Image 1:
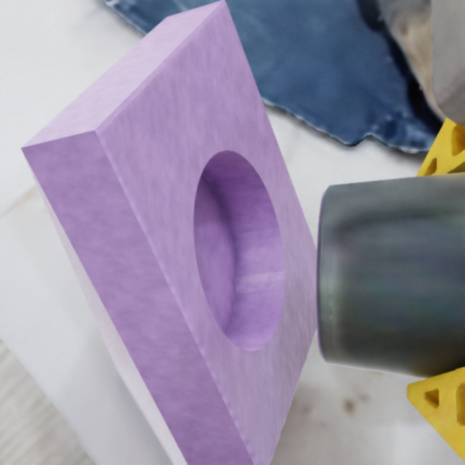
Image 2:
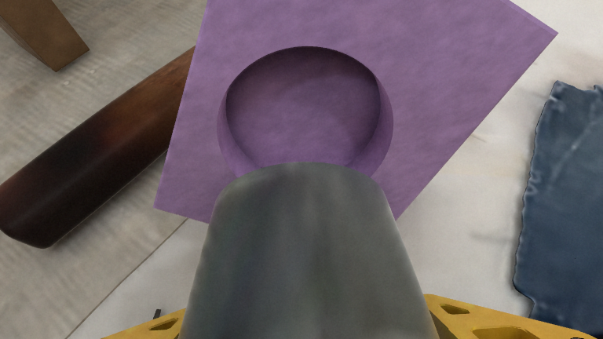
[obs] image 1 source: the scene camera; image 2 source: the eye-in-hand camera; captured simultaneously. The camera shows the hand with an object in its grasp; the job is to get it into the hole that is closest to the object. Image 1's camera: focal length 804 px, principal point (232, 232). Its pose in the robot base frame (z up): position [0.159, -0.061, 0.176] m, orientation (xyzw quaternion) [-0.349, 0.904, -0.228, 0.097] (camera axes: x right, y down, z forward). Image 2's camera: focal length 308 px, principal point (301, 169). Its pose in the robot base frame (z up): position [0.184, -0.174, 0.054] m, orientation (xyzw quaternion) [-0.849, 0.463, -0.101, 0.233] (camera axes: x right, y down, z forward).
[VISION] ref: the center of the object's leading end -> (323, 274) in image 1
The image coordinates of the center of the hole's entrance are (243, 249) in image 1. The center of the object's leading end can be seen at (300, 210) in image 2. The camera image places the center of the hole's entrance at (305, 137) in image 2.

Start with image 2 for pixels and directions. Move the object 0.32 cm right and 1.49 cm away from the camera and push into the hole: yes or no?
No. That move goes the wrong way. Swing the object's tail end 17° towards the camera, pivoting on its leading end. Move the object 0.32 cm right and 1.49 cm towards the camera. Then slide it straight in.
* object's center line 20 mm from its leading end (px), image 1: (393, 275)
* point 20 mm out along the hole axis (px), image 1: (308, 240)
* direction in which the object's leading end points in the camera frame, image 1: [-0.98, -0.01, 0.19]
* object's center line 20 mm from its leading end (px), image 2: (303, 275)
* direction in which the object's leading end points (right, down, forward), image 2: [-0.04, -0.79, 0.61]
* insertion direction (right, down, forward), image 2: [-0.03, -0.57, 0.82]
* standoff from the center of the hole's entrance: 1.89 cm
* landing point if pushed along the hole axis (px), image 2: (299, 174)
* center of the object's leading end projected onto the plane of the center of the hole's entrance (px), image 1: (264, 281)
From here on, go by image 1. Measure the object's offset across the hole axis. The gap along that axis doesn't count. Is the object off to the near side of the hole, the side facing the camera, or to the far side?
far
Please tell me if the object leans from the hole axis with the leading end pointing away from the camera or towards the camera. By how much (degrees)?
15° towards
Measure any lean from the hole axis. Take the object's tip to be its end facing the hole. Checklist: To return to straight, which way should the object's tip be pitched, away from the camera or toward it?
The tip should be pitched 15° away from the camera.
